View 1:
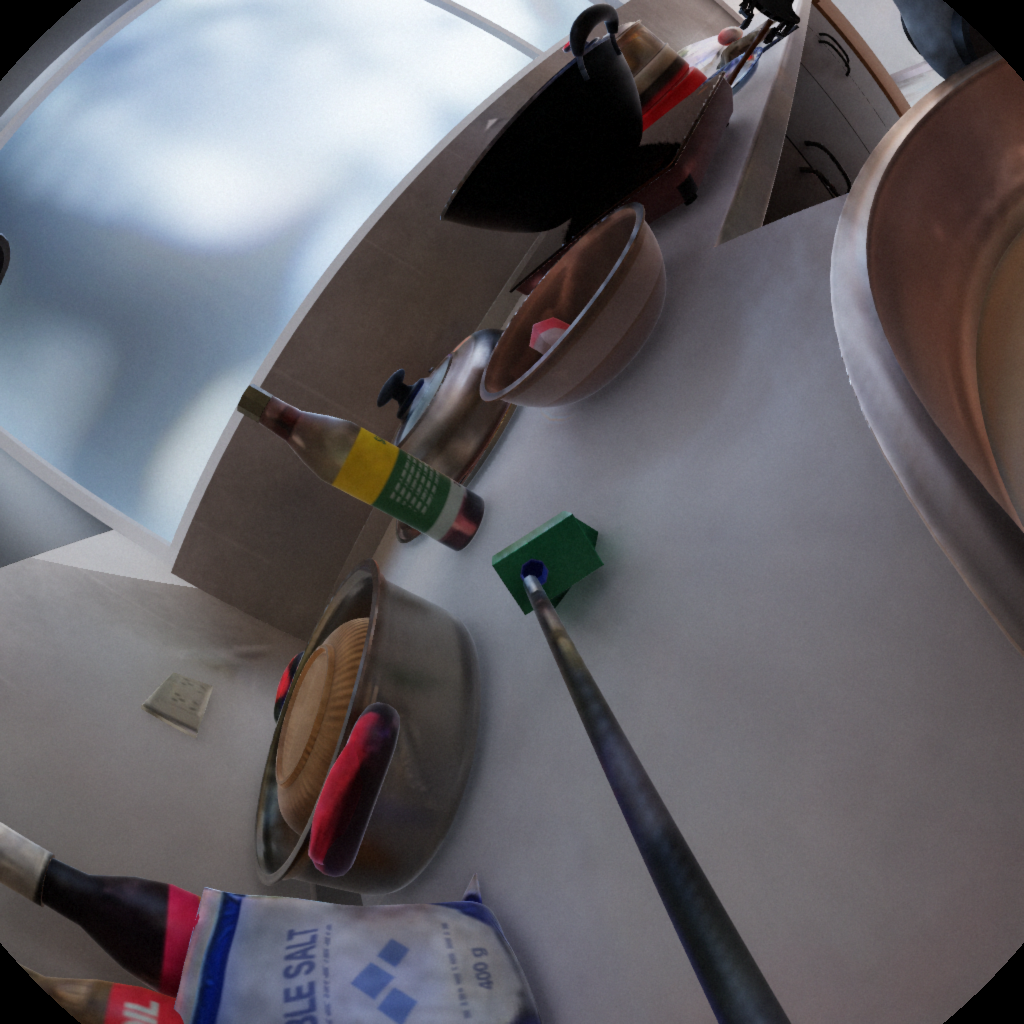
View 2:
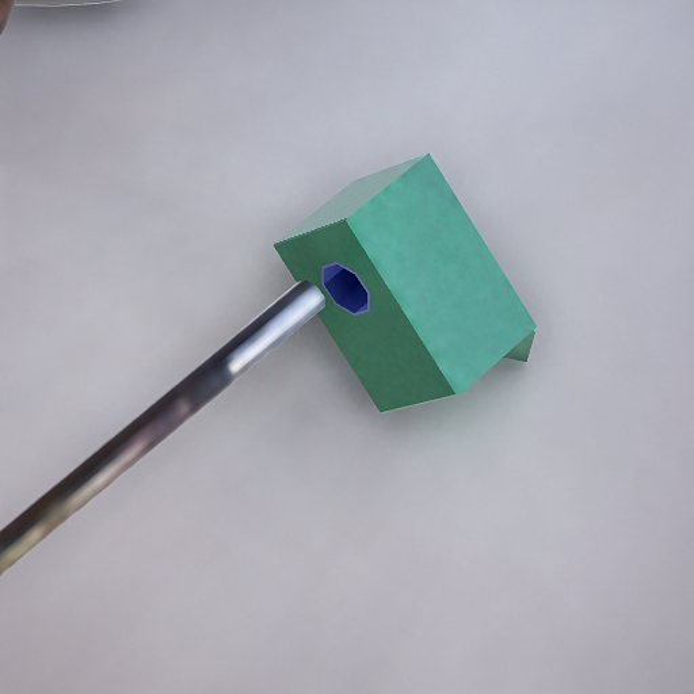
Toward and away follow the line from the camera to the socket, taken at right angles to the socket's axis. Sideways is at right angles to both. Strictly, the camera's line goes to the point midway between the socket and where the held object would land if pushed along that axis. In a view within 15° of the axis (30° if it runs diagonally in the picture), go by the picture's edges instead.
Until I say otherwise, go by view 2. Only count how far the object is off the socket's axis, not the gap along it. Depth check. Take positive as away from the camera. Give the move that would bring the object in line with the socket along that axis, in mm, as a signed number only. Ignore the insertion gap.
-1
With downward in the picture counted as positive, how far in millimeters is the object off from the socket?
-4 mm
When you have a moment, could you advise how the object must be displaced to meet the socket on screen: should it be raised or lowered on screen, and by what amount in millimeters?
Lowered, 4 mm
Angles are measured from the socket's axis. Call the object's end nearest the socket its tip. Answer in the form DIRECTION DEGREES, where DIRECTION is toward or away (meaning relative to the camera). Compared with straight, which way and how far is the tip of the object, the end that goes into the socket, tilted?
toward 2
